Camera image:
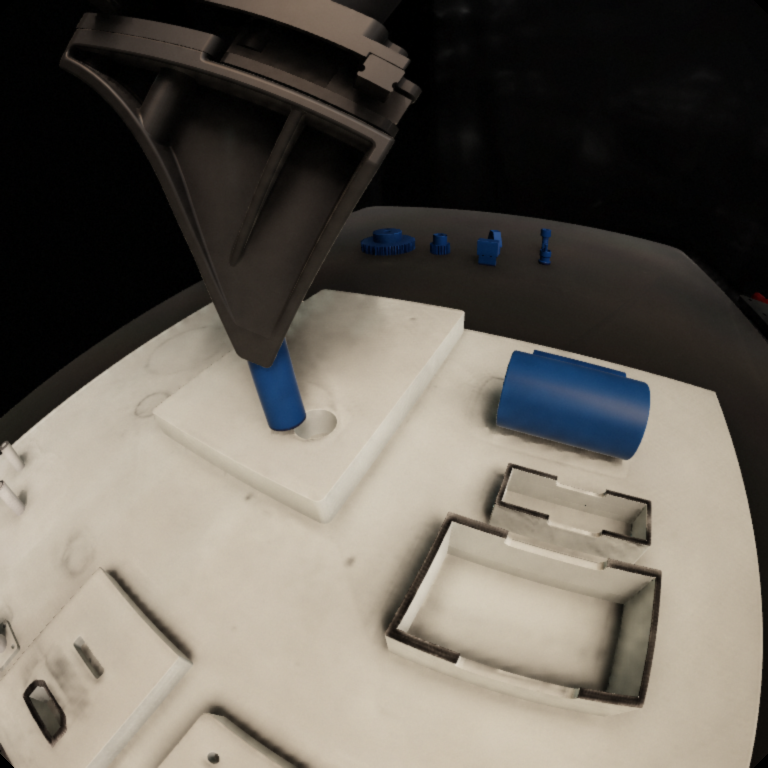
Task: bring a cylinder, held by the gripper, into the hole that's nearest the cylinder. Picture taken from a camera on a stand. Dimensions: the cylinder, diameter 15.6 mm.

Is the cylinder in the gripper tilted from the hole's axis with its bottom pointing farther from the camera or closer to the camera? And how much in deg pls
closer, 9 degrees

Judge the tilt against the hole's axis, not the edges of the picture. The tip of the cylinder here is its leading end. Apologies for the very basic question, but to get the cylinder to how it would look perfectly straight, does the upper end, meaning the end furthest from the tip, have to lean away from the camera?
No

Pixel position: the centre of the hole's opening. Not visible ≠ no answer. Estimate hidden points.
(315, 423)

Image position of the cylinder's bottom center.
(287, 420)

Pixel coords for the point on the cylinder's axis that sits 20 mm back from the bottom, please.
(273, 375)

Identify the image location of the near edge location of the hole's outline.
(319, 437)

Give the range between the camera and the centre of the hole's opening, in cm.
14.5 cm

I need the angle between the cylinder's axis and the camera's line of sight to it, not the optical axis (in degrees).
59 degrees

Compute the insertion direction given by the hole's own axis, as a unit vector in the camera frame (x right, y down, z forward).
[0.06, 0.80, 0.59]

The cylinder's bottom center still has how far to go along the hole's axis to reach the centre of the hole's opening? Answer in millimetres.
2 mm

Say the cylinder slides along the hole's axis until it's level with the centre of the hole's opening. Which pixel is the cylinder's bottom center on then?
(288, 425)

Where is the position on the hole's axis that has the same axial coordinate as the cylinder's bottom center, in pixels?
(313, 418)
